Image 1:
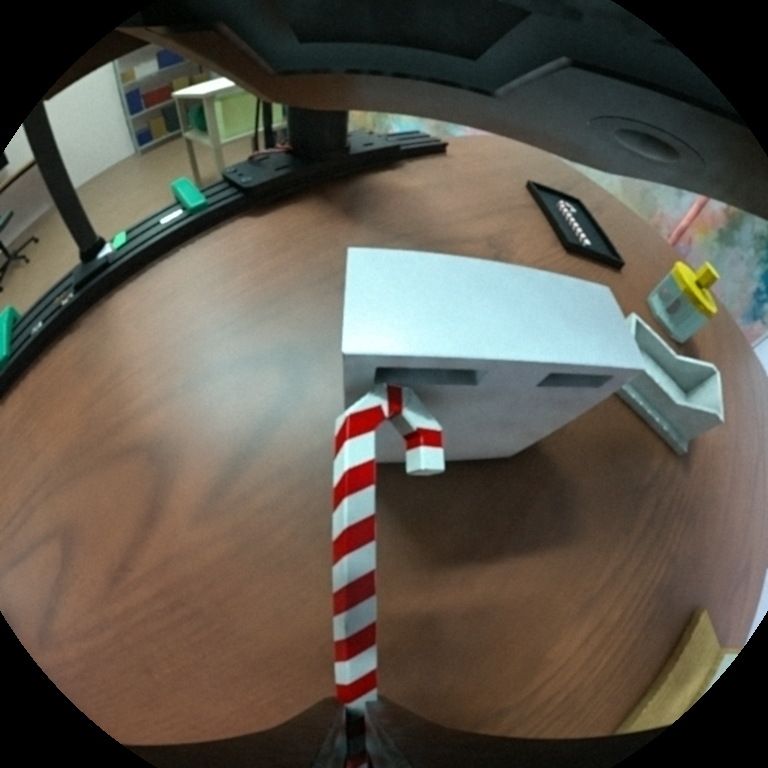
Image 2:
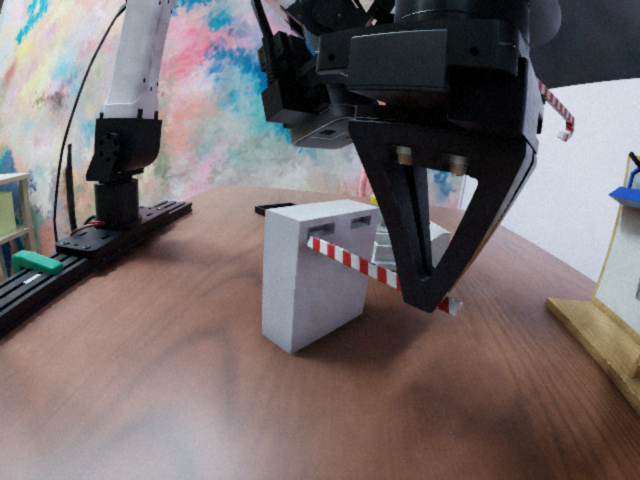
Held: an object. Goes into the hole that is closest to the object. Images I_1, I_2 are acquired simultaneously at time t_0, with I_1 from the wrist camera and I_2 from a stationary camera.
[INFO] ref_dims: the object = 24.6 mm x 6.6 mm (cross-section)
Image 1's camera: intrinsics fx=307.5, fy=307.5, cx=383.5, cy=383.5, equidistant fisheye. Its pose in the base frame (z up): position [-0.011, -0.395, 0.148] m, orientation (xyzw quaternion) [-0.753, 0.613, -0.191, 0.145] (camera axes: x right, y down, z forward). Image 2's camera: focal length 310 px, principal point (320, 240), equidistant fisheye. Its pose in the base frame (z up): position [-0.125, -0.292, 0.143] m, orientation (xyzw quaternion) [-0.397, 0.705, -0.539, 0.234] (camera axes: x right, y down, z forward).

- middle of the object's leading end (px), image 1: (390, 390)
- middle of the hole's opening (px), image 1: (431, 376)
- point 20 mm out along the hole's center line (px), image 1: (440, 464)
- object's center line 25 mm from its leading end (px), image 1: (392, 498)
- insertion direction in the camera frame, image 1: [-0.03, -0.89, 0.45]
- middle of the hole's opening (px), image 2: (321, 230)
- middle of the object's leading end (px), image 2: (312, 241)
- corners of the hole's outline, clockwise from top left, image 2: (307, 227), (335, 222), (334, 233), (306, 240)
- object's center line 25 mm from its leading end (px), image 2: (343, 255)
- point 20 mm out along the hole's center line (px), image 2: (346, 239)
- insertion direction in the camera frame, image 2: [-0.73, -0.28, 0.62]
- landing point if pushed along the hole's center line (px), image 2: (311, 241)
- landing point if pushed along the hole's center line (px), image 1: (390, 386)
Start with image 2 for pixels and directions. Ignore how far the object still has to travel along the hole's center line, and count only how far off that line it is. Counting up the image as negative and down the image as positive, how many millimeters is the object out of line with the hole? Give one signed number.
+8.2 mm
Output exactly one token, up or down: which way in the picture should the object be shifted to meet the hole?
up
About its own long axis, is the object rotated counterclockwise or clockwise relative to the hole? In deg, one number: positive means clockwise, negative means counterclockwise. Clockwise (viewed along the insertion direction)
24
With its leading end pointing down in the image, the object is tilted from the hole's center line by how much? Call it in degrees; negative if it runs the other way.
-3
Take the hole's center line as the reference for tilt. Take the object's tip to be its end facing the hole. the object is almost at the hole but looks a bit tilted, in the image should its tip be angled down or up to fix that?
its tip should be angled down.
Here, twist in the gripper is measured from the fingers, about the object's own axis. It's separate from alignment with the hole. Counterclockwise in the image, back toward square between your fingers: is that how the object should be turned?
Yes
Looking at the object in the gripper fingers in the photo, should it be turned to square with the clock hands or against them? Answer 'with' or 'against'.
against
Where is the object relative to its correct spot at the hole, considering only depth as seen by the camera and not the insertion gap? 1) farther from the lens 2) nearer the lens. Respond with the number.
2
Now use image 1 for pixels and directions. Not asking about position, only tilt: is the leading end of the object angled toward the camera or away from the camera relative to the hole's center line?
toward
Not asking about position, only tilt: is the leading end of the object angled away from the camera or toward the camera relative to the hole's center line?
toward
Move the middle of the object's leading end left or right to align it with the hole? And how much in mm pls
9.6 mm right
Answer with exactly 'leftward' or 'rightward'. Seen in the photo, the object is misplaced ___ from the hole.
leftward
